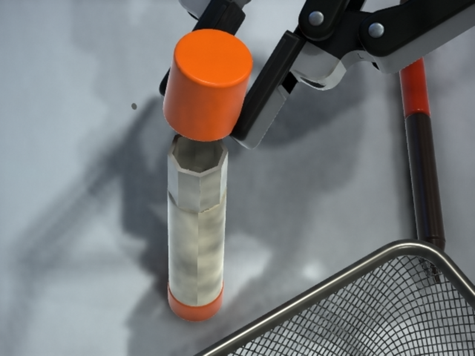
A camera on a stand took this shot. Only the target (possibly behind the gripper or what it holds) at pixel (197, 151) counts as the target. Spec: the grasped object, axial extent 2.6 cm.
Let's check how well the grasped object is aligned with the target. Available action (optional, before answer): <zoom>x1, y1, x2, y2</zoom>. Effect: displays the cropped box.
<zoom>130, 30, 350, 250</zoom>
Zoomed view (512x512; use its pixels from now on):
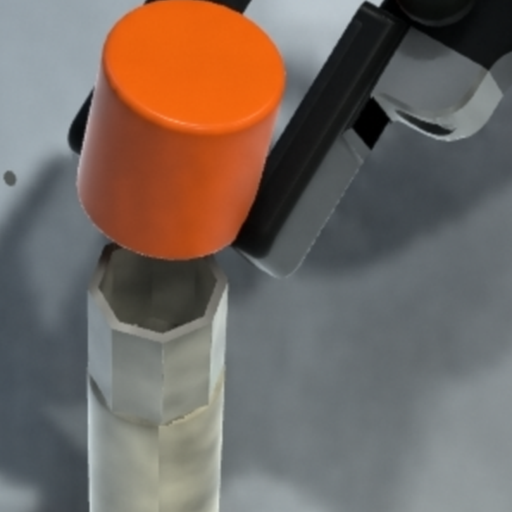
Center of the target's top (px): x=157, y=283
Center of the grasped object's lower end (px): x=164, y=195
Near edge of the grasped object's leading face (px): x=164, y=262
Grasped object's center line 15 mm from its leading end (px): x=181, y=120
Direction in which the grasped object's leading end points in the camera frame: [-0.17, 0.63, 0.76]
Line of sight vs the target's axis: 34 deg
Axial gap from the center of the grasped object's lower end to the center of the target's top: 8.4 mm
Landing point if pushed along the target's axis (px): x=163, y=229
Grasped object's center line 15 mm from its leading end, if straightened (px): x=165, y=130

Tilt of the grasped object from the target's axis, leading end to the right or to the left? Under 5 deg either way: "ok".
Left

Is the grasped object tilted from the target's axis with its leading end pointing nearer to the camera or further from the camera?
Nearer

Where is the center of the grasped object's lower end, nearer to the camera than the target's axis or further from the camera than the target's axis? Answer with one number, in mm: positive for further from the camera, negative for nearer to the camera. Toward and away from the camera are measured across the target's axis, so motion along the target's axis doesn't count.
8.9

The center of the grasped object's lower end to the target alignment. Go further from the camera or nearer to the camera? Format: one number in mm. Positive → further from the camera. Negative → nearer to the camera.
-8.9
